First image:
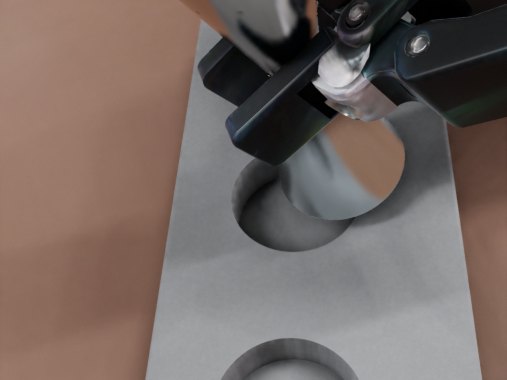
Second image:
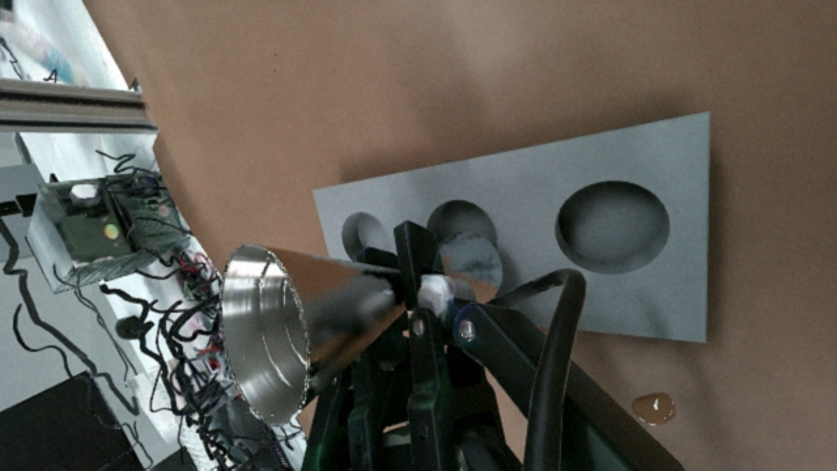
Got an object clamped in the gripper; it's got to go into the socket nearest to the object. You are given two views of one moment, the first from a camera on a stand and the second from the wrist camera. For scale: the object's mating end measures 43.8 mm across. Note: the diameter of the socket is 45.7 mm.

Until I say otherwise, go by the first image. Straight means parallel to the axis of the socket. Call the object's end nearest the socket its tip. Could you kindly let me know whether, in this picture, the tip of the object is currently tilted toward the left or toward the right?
The tip is tilted toward the right.
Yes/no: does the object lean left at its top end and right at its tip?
yes
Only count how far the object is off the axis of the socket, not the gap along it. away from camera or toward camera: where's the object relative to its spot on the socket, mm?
away from camera, 4.8 mm
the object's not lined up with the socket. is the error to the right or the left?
to the right
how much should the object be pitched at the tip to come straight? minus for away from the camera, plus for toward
+5°
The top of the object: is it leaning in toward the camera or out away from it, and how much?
In toward the camera, 5 degrees
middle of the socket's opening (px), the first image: (294, 195)
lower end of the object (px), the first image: (340, 162)
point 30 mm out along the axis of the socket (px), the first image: (288, 142)
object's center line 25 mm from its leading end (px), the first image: (321, 122)
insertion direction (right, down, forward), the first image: [0.12, 0.56, 0.82]
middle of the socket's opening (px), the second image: (459, 237)
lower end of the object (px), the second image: (465, 268)
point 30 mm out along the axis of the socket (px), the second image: (437, 253)
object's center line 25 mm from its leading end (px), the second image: (442, 275)
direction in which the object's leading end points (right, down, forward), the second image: [0.60, -0.05, 0.80]
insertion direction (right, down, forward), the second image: [0.49, -0.27, 0.83]
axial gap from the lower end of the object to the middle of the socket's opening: 11.0 mm
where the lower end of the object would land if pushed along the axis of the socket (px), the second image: (472, 262)
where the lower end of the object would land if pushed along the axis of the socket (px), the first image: (340, 181)
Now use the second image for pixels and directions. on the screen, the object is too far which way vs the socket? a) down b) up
a
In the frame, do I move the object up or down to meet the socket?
up
